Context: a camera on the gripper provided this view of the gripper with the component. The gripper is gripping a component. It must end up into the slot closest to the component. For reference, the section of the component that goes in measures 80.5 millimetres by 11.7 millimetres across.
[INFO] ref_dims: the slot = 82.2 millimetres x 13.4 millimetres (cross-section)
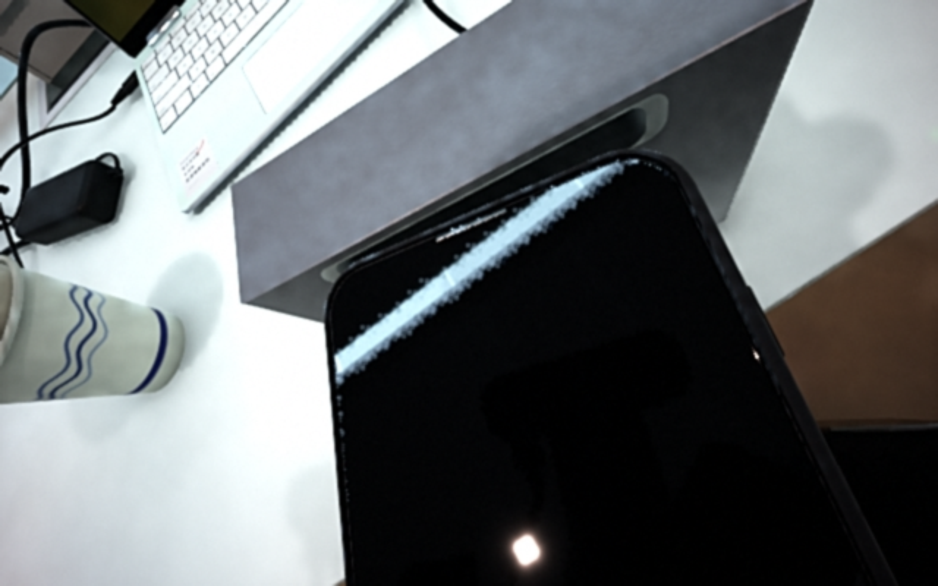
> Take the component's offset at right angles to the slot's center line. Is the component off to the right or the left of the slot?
It's off to the left.
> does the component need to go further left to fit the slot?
no
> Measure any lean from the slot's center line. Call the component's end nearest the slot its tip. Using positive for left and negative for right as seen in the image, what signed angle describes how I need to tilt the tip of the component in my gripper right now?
4°
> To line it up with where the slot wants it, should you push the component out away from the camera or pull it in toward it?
Push out
